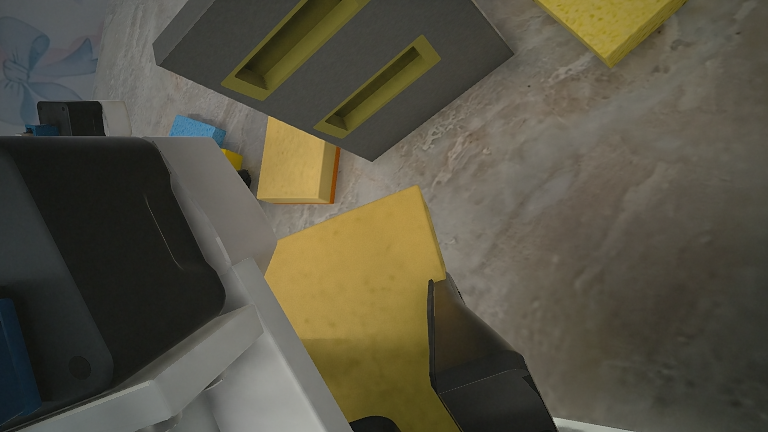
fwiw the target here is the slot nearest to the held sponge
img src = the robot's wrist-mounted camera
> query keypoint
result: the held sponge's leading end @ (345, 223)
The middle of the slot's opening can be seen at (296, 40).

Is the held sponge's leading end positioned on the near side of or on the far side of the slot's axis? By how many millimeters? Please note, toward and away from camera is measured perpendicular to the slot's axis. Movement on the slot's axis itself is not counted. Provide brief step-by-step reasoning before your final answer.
Leading end at (345, 223), slot at (296, 40)
Gap along the axis ≈ 102.7 mm
Pushed straight in, it lands at (283, 48)
Its miss has a component of 3.7 px to the far side
Scale that way ≈ 1.59 px/mm
Offset = 3.7 / 1.59 = 2.3 mm
=> 2.3 mm to the far side

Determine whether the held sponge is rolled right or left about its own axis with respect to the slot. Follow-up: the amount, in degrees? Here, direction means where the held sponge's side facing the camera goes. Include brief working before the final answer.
Across its leading end, its midline runs from (273, 252) to (424, 192)
Matched to the slot, that would run from (287, 257) to (413, 184)
So it's rolled about 16° right
=> 16 degrees right

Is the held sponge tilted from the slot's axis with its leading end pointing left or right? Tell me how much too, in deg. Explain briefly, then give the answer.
Leading end at (345, 223)
50 mm back along its center line: (374, 345)
If it were straight, that would be at (387, 341)
The difference has a component of 13.7 px left
At about 2.77 px/mm, that's 13.7 / 2.77 = 4.9 mm
Its back end leans asin(4.9 / 50) = 6° that way, so its leading end points right
=> 6 degrees right

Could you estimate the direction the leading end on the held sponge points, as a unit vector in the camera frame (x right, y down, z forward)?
[-0.24, -0.88, 0.42]

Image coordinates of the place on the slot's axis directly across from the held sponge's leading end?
(362, 215)
